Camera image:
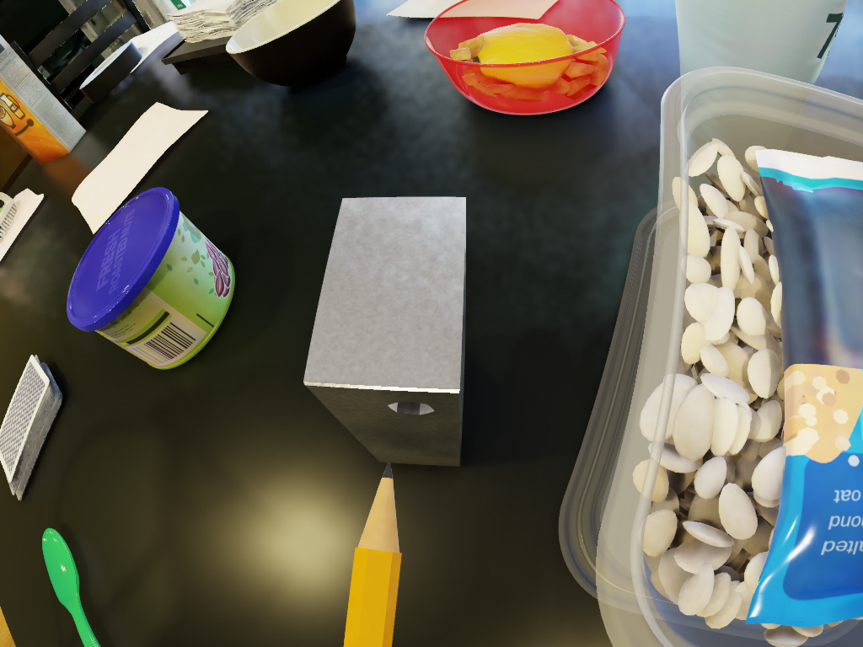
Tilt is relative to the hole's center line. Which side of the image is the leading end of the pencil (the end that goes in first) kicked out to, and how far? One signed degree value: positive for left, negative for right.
-1.9°
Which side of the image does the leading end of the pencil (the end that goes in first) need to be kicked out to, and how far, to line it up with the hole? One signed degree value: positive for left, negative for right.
1.9°
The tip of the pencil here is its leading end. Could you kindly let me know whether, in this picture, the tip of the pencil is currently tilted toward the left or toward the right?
The tip is tilted toward the right.
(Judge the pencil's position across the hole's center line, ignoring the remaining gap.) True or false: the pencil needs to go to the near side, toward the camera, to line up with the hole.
False
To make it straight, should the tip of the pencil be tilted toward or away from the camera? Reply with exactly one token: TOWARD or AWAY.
TOWARD
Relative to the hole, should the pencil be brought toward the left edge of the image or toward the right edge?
It should be brought toward the right edge.
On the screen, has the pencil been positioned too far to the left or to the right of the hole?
It has been positioned too far to the left.
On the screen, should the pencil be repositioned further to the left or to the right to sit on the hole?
It should be repositioned further to the right.
